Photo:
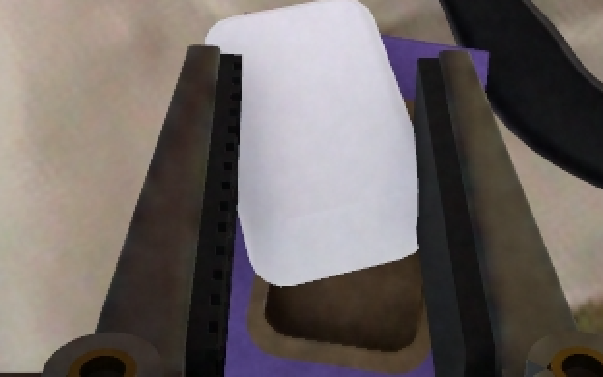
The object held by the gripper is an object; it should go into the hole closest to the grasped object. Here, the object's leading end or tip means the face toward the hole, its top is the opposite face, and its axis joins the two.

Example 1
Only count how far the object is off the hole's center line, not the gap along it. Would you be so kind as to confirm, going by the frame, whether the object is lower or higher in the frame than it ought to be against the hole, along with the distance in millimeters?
Higher, 0.7 mm
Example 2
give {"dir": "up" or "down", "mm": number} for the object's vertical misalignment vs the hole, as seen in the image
{"dir": "up", "mm": 0.7}
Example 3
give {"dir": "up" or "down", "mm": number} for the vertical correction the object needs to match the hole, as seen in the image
{"dir": "down", "mm": 0.7}
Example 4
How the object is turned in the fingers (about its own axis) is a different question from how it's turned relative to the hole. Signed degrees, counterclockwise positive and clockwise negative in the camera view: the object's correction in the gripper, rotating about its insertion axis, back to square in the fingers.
-15.1°
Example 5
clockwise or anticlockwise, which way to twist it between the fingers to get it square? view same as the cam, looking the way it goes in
clockwise
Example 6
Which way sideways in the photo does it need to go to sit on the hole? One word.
right
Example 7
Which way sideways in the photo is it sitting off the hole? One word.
left
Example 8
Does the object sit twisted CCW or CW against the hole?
It sits twisted 23.8° CCW.
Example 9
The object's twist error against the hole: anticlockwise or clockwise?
The twist error is anticlockwise.
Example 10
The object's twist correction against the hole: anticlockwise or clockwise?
The twist correction is clockwise.
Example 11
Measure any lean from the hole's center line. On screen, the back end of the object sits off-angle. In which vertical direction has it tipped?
Up
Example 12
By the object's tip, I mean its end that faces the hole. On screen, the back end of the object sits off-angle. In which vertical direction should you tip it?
Down
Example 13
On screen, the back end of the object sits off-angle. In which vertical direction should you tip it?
Down
